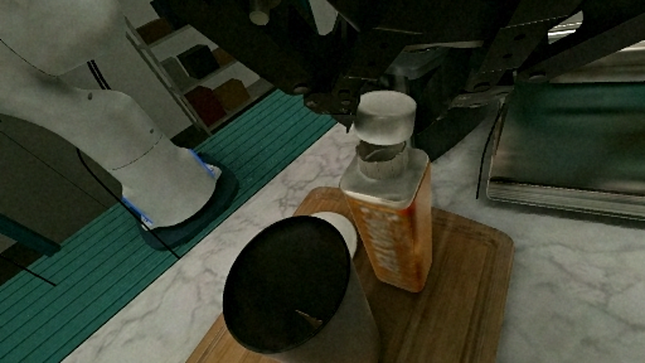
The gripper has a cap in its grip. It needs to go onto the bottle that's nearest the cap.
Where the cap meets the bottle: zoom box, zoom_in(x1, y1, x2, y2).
zoom_in(320, 40, 450, 170)
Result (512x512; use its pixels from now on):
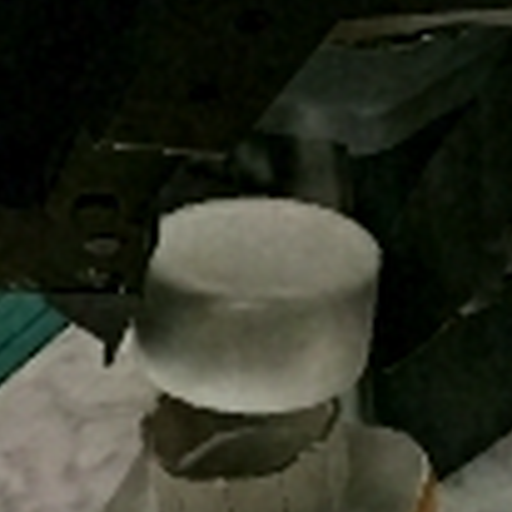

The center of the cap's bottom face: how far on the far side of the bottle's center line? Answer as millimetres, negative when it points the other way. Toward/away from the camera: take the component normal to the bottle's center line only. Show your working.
Bottom at (246, 352), bottle at (237, 415)
Gap along the axis ≈ 8.6 mm
Pushed straight on, it lands at (253, 388)
Its miss has a component of 22.7 px further from the camera
Scale that way ≈ 3.3 px/mm
Offset = 22.7 / 3.3 = 6.9 mm
Answer: 6.9

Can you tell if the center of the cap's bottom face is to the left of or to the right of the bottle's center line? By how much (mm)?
3.9 mm right

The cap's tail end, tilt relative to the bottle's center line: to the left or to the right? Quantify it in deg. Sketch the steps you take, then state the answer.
Bottom at (246, 352)
20 mm back along its center line: (257, 249)
If it were straight, that would be at (228, 256)
The difference has a component of 29.7 px to the right
At about 6.1 px/mm, that's 29.7 / 6.1 = 4.9 mm
Its tail end leans asin(4.9 / 20) = 14° that way, so its bottom points to the left
Answer: 14 degrees right
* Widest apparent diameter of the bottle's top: 203 px
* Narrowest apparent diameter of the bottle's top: 122 px
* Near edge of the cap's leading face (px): (262, 418)
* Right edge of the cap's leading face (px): (365, 349)
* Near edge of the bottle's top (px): (249, 481)
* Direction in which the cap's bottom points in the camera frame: [0.06, 0.74, 0.67]
